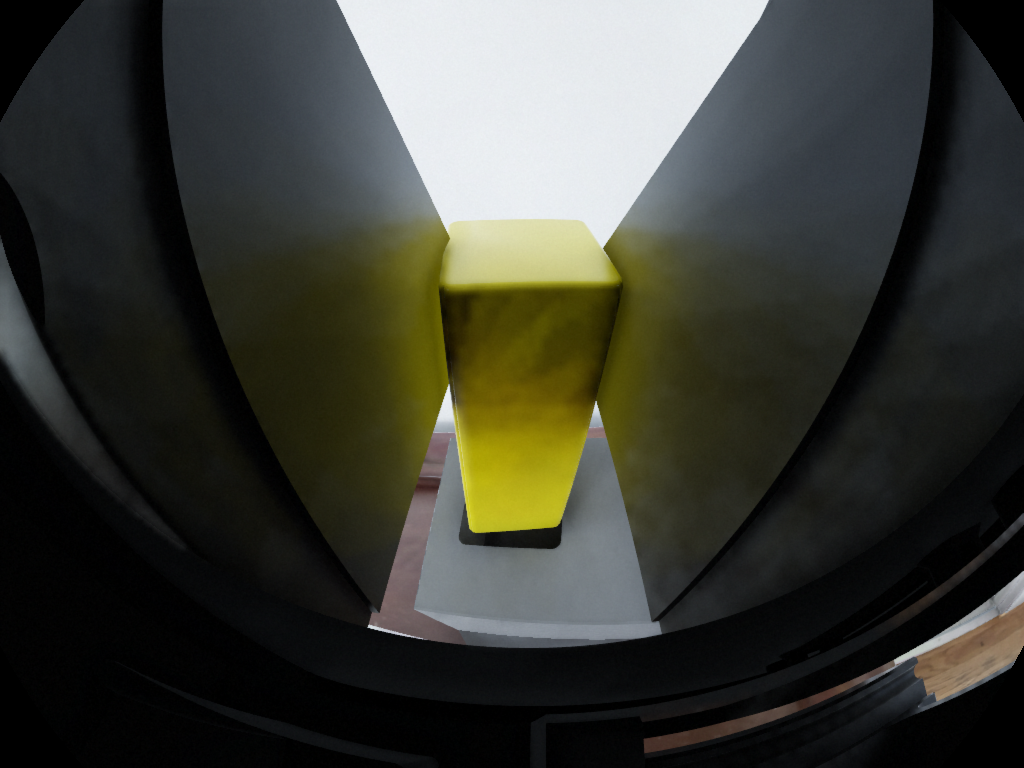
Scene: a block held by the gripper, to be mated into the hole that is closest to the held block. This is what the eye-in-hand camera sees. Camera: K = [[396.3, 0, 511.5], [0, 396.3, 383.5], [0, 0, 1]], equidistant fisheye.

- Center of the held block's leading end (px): [511, 491]
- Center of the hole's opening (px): [513, 499]
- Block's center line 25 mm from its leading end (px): [514, 444]
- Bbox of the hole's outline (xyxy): [457, 456, 564, 549]
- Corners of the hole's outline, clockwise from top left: [473, 456], [564, 457], [560, 549], [457, 543]
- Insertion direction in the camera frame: [0.15, 0.66, 0.73]
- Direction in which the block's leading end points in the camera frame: [-0.03, 0.71, 0.70]
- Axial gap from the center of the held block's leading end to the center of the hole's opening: 6 mm
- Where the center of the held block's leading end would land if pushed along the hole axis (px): [514, 499]
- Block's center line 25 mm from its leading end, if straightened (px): [496, 449]
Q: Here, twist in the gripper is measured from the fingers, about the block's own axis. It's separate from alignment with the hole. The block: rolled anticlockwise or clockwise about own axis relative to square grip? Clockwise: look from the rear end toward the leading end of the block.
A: Anticlockwise
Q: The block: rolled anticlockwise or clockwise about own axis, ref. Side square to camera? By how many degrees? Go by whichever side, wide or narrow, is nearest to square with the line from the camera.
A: 8 deg anticlockwise
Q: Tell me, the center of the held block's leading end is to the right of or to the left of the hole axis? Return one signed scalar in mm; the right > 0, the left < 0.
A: 0
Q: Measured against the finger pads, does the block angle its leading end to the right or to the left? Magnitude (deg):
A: 0 deg
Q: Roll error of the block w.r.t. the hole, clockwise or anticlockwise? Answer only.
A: Anticlockwise
